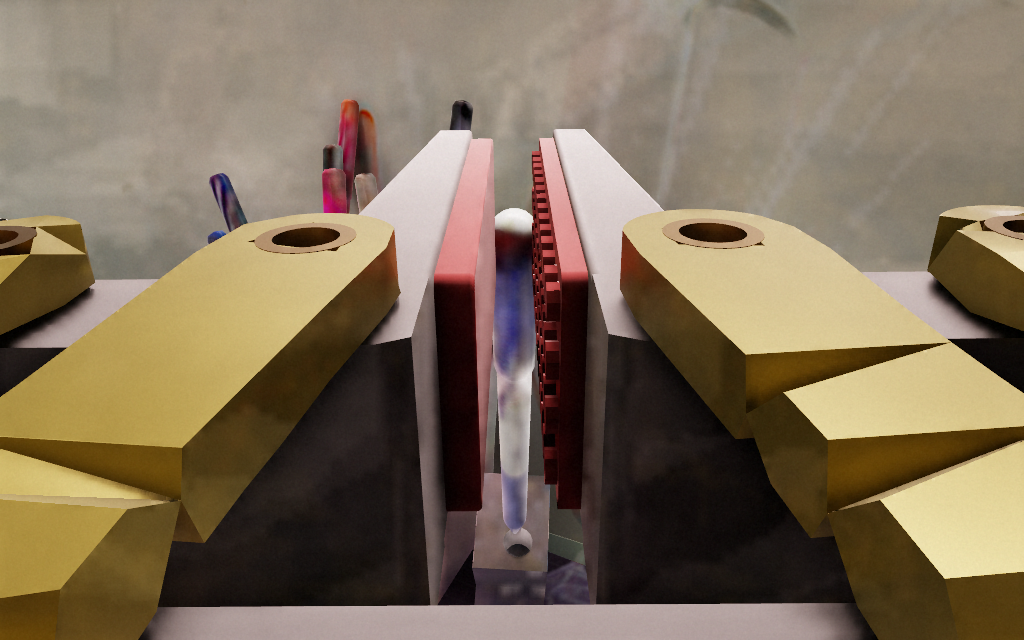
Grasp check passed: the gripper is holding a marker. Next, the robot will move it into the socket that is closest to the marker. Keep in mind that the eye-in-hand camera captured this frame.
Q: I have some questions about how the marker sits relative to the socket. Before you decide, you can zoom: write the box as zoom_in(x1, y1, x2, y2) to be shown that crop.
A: zoom_in(450, 500, 570, 620)
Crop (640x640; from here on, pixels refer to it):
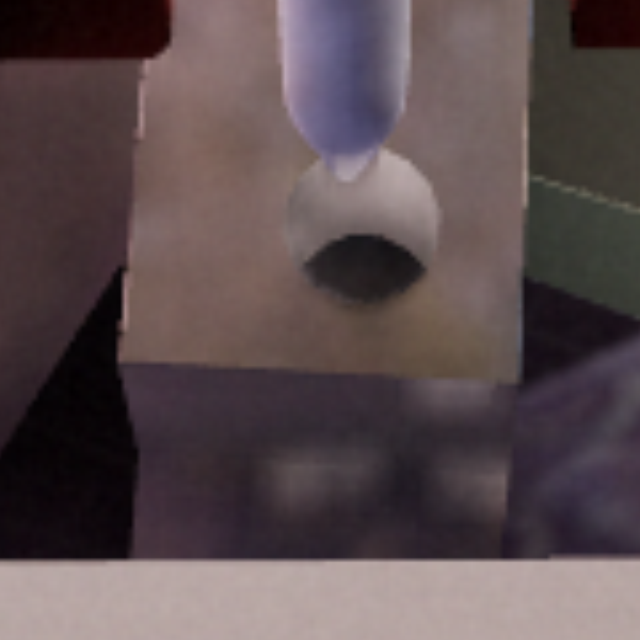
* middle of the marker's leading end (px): (345,167)
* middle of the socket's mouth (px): (361,224)
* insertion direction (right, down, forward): [0.01, 0.52, 0.85]
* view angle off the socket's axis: 15°
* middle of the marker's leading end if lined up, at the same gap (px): (359,85)
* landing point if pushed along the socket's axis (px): (349,299)

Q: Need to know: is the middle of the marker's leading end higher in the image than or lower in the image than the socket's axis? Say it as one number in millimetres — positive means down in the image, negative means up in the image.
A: 4.9

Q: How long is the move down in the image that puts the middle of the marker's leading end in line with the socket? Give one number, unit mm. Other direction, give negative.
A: -4.9

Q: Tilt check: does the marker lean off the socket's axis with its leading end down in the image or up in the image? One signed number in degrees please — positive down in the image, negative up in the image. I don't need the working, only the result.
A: 1

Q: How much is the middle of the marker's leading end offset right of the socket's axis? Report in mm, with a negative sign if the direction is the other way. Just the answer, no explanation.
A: -0.8

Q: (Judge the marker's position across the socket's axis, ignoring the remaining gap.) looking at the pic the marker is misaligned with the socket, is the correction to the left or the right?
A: to the right
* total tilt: 1°
